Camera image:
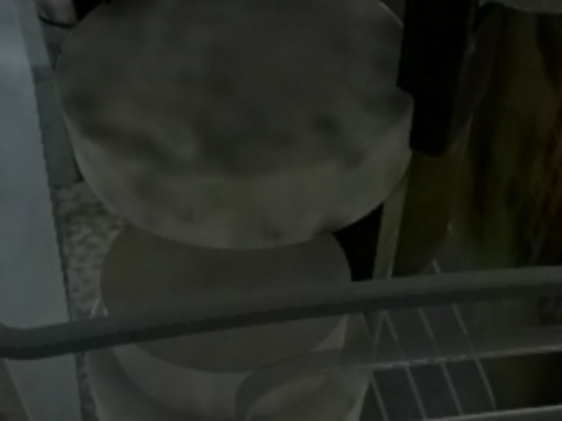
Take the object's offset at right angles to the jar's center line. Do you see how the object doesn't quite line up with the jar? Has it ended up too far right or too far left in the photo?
It's ended up too far right.
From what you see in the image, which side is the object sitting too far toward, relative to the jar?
The right
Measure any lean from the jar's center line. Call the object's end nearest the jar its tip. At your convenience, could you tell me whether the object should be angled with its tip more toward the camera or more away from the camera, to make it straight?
Toward
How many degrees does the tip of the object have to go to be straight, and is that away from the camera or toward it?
5.1°, toward the camera
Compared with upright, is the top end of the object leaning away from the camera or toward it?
toward
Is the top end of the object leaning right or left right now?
Left
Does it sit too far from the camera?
Yes.
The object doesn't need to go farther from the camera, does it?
No, it doesn't.
